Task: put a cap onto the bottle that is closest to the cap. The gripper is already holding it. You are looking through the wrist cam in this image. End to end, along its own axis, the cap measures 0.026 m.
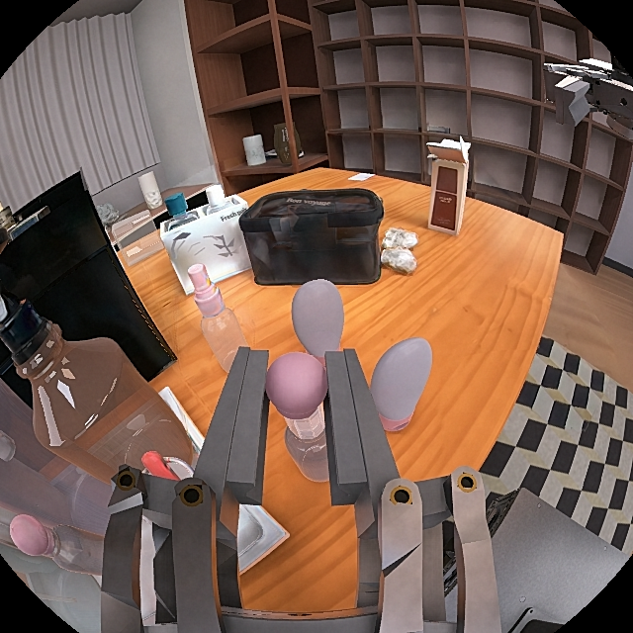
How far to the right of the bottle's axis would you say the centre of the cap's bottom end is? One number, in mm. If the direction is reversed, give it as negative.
-1.6
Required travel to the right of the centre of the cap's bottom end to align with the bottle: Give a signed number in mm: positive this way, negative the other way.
+1.6
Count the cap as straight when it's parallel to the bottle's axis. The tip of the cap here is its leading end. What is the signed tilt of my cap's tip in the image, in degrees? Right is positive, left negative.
-11°
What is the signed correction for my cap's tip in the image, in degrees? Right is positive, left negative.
11°
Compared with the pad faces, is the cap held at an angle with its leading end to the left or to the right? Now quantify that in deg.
0 degrees
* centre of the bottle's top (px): (301, 403)
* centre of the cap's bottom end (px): (296, 401)
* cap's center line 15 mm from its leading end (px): (296, 380)
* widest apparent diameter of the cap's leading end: 44 px
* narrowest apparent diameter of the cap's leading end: 36 px
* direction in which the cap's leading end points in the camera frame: [-0.06, 0.78, 0.62]
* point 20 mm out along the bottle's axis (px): (293, 378)
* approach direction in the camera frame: [0.11, 0.73, 0.67]
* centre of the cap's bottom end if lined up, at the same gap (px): (300, 400)
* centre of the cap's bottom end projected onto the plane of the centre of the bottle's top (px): (297, 404)
